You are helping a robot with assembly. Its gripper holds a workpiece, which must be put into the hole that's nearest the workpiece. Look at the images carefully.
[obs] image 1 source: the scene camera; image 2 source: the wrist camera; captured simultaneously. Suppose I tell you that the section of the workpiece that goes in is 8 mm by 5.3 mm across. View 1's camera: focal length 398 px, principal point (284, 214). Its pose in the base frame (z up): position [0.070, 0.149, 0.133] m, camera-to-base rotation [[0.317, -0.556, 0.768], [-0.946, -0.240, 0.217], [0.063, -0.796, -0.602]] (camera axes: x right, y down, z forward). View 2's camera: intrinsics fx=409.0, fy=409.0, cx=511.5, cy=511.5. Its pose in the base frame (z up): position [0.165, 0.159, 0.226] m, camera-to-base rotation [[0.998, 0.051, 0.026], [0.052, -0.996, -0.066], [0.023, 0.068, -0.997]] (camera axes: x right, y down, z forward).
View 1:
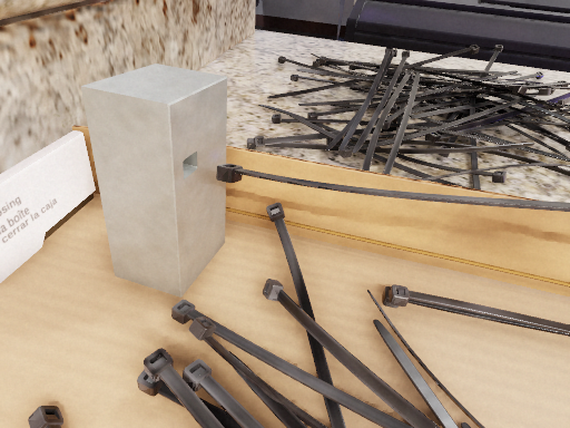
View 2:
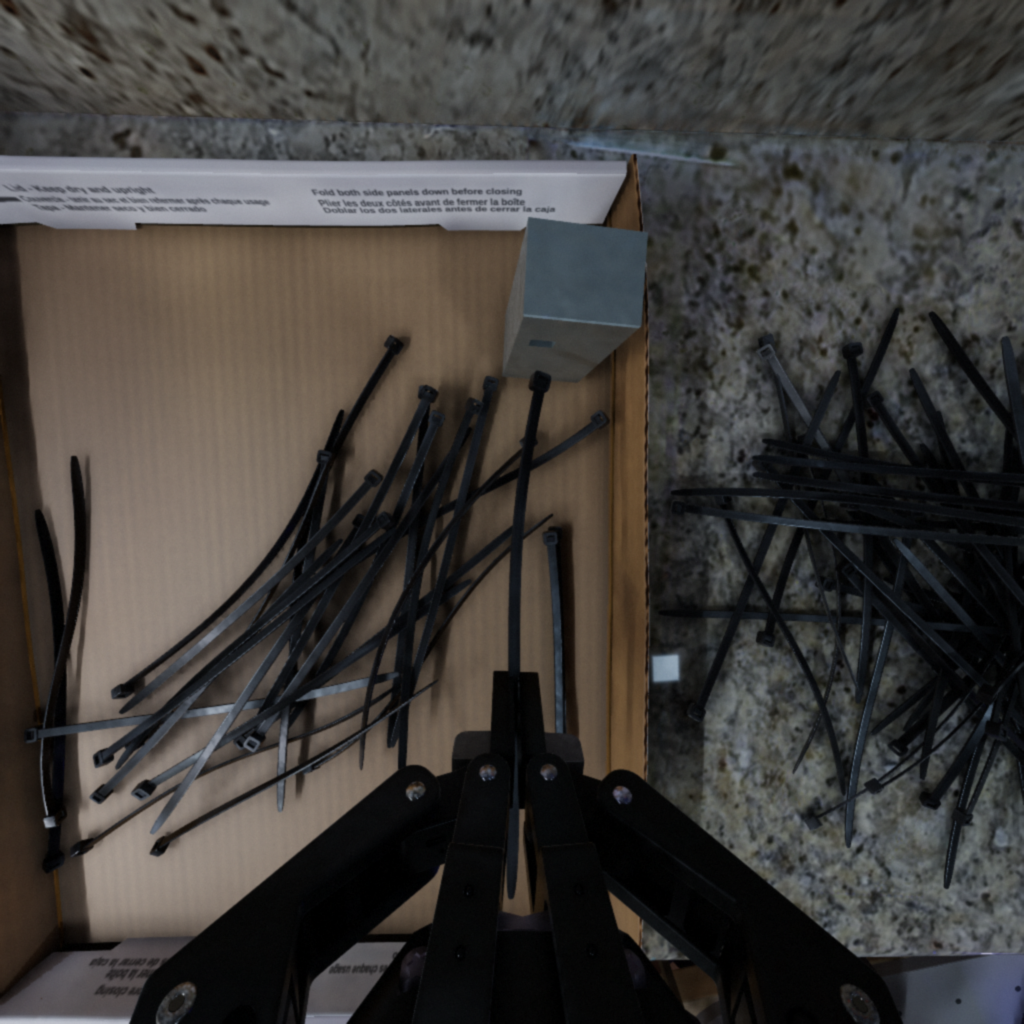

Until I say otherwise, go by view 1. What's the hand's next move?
Swing the workpiece's rear end 5° toward the bottom of the picture and 4° further from the camera, pivoting on its leading end. Twist it 14° anticlockwise, as seen from its rear end. Then slide it straight in.
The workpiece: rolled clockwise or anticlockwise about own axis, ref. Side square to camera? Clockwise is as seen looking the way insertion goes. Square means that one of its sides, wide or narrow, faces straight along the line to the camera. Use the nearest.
Anticlockwise
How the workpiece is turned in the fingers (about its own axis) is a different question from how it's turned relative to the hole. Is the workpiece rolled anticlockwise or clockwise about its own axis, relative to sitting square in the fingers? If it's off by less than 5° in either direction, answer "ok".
Clockwise
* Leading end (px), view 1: (219, 171)
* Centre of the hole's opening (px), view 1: (190, 165)
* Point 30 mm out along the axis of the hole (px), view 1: (269, 183)
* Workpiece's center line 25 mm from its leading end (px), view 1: (287, 179)
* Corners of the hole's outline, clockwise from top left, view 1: (182, 160), (197, 150), (197, 168), (183, 180)
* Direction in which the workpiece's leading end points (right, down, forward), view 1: [-0.94, -0.15, 0.29]
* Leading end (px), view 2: (541, 372)
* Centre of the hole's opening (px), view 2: (541, 343)
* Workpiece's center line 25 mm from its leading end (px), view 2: (537, 434)
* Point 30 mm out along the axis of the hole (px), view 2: (537, 420)
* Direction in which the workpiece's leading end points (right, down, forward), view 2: [0.06, -1.00, 0.05]
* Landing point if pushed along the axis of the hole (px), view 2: (542, 343)
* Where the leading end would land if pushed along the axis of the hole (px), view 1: (190, 164)
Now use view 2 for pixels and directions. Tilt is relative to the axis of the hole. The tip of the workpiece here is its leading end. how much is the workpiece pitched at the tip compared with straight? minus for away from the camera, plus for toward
-7°
